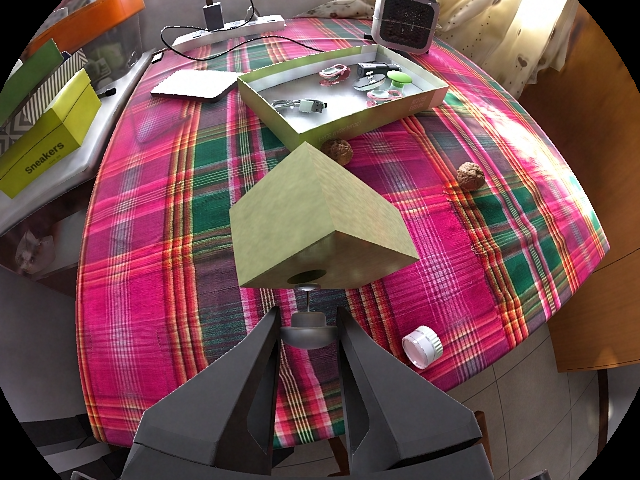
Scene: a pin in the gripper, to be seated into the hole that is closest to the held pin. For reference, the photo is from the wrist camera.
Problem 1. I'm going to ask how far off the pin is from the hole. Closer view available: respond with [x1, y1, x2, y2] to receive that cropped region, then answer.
[250, 260, 370, 380]
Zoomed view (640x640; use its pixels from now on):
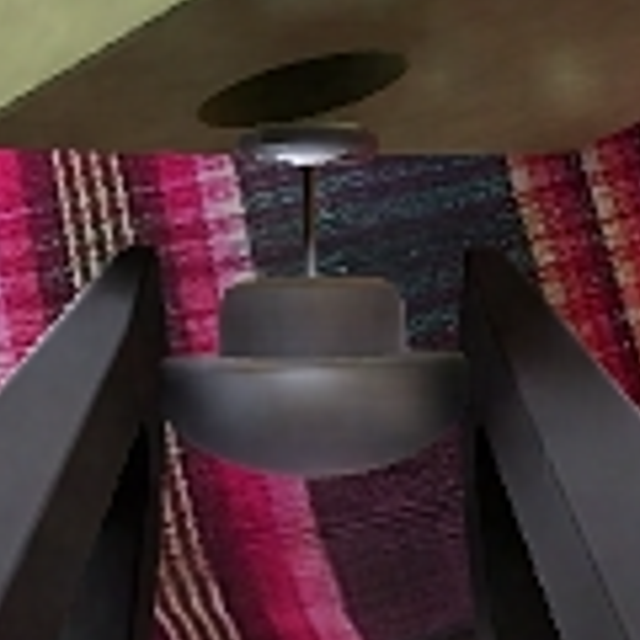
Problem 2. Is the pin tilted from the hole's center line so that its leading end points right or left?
right
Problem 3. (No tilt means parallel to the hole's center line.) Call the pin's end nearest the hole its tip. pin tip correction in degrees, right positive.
-13
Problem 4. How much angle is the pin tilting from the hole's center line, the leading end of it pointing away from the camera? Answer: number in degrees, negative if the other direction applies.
-5
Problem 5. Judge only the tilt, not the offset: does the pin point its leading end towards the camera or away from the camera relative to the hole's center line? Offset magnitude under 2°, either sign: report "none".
towards
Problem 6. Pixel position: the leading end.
(306, 126)
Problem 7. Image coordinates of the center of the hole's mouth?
(303, 91)
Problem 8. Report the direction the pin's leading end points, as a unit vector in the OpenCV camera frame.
[-0.03, -0.95, 0.31]
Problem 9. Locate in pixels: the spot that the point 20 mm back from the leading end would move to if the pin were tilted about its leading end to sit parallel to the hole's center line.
(367, 349)
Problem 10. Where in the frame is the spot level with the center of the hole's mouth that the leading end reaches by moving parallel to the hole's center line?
(297, 91)
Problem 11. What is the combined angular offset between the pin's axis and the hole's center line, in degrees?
14
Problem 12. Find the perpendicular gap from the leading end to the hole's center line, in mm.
0.8
